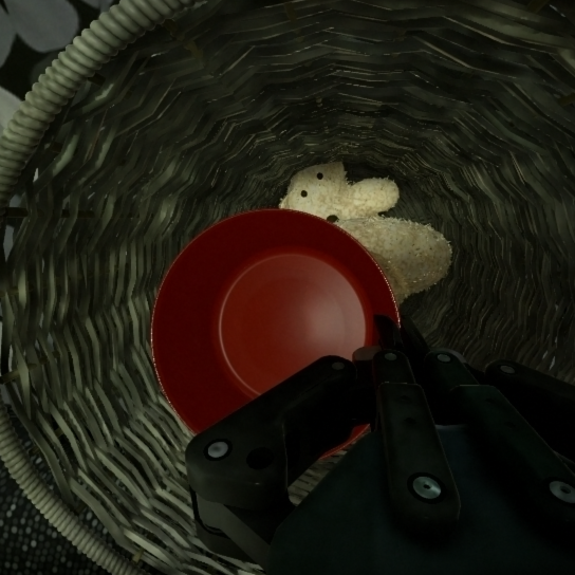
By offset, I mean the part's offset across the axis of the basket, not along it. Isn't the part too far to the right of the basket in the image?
No

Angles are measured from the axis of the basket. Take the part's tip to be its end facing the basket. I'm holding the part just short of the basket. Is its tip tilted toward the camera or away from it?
Away from the camera.

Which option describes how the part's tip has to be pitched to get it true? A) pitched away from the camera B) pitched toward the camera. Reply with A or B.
B

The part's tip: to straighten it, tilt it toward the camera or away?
Toward, by 18°.

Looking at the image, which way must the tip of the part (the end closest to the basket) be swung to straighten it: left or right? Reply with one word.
left
